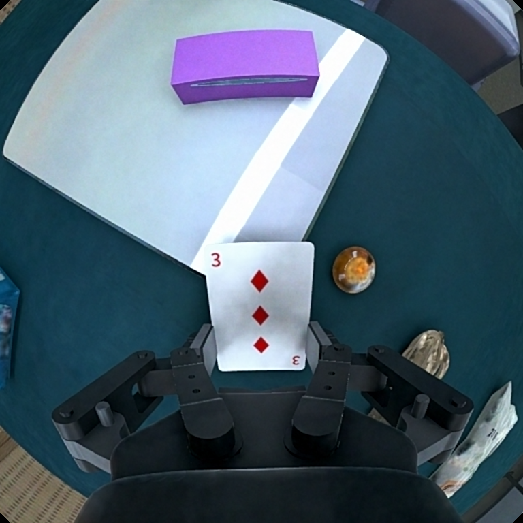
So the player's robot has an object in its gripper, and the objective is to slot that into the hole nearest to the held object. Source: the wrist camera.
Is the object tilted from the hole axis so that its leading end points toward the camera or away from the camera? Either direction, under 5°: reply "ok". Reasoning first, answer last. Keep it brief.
If it were straight, the object would be seen about 92° from end-on
It's seen about 105° from end-on
Its back end leans 105 - 92 = 13° away from the camera, so its leading end points toward the camera
Answer: Toward
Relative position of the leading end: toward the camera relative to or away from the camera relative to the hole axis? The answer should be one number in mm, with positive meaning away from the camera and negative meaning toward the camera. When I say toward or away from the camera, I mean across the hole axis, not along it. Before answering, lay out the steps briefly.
Leading end at (258, 242), hole at (248, 81)
Gap along the axis ≈ 94.5 mm
Pushed straight in, it lands at (252, 79)
Its miss has a component of 1.4 px toward the camera
Scale that way ≈ 0.93 px/mm
Offset = 1.4 / 0.93 = 1.5 mm
Answer: -1.5
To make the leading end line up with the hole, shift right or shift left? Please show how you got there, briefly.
Leading end at (258, 242), hole at (248, 81)
Gap along the axis ≈ 94.5 mm
Pushed straight in, it lands at (252, 79)
Its miss has a component of 3.6 px right
Scale that way ≈ 1.75 px/mm
Offset = 3.6 / 1.75 = 2.1 mm
Answer: Left
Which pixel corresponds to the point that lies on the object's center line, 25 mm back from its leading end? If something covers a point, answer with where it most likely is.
(259, 287)
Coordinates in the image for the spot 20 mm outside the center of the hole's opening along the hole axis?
(249, 109)
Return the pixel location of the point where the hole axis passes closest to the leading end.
(254, 242)
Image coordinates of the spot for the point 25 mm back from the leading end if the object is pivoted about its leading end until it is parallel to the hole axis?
(260, 290)
